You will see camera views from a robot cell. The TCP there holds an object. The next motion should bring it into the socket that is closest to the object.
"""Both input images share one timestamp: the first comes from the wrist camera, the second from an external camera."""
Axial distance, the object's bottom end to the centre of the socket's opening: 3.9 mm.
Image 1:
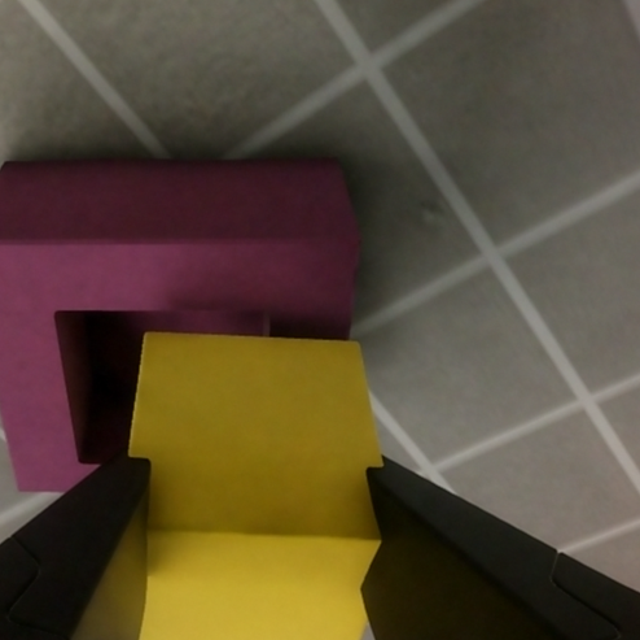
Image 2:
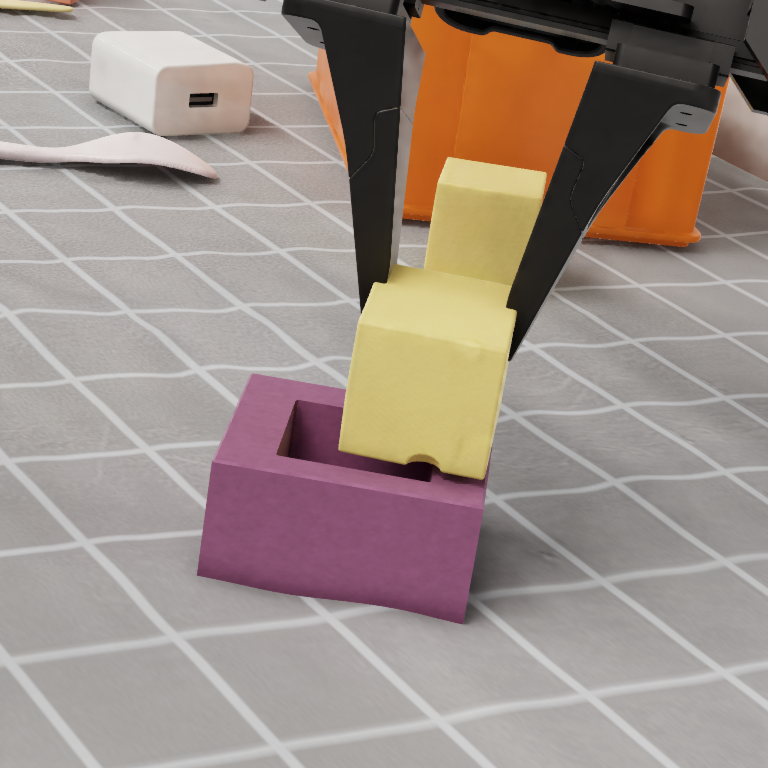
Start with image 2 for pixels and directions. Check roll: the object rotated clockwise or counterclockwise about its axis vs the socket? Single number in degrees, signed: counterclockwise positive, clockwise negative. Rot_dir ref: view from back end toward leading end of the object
-3
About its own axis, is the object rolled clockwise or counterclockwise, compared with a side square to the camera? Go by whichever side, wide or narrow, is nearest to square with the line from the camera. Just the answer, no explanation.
clockwise
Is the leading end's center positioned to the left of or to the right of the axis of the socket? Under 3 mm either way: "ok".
right
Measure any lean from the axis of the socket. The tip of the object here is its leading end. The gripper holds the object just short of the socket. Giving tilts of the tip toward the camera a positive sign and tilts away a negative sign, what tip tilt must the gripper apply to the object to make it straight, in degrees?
+6°
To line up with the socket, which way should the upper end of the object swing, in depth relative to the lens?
Away from the lens
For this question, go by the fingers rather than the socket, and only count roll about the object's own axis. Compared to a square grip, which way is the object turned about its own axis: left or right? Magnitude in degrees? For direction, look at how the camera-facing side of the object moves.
right, 1°
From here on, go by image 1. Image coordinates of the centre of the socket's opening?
(167, 394)
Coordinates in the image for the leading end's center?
(245, 407)
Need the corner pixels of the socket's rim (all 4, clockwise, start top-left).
(52, 310), (273, 310), (266, 467), (78, 464)
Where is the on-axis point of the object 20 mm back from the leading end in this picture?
(247, 508)
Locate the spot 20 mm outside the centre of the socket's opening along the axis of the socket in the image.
(158, 481)
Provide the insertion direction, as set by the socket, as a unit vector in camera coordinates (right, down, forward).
[0.05, -0.57, 0.82]
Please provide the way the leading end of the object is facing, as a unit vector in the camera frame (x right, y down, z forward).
[0.05, -0.65, 0.76]
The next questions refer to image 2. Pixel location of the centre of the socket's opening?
(361, 439)
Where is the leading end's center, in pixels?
(421, 433)
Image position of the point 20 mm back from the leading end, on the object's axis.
(433, 358)
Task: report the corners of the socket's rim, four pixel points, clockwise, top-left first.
(296, 399), (441, 424), (430, 482), (275, 455)
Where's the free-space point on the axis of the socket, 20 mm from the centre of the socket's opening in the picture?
(373, 361)
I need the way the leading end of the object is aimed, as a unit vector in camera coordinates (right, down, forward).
[-0.13, 0.89, 0.45]
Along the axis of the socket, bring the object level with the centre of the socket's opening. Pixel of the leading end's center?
(418, 448)
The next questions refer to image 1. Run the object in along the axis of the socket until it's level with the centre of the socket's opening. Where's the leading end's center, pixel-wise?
(245, 392)
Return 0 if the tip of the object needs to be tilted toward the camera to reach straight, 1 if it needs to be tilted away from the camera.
1
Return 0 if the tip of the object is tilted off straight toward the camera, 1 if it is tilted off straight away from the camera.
0
